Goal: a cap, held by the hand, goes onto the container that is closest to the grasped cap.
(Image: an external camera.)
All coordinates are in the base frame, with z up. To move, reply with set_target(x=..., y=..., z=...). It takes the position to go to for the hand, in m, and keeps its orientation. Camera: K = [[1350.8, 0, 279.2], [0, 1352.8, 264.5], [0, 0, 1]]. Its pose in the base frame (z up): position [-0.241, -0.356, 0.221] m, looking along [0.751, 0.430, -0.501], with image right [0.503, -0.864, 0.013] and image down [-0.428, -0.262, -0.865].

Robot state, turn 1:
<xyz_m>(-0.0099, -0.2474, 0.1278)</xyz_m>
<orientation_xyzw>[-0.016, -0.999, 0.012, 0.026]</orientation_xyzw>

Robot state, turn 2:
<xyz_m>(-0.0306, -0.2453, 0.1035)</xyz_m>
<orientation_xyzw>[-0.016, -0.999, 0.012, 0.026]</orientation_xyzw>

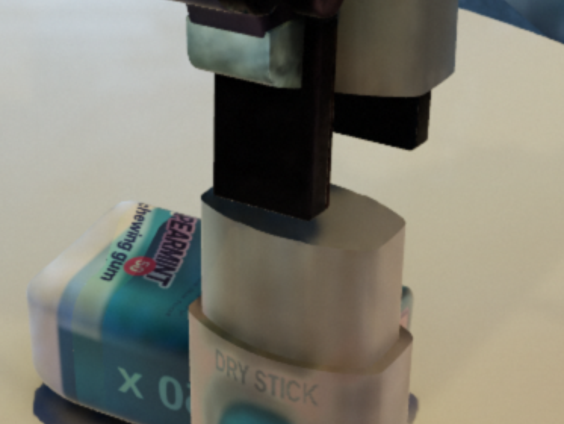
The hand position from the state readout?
(-0.0306, -0.2453, 0.1035)

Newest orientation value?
[-0.016, -0.999, 0.012, 0.026]

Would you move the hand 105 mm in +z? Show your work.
Now at (-0.0306, -0.2453, 0.1035)
Move by (0.0000, 0.0000, 0.1050)
x: -0.0306 + 0.0000 = -0.0306
y: -0.2453 + 0.0000 = -0.2453
z: 0.1035 + 0.1050 = 0.2085
Answer: set_target(x=-0.0306, y=-0.2453, z=0.2085)
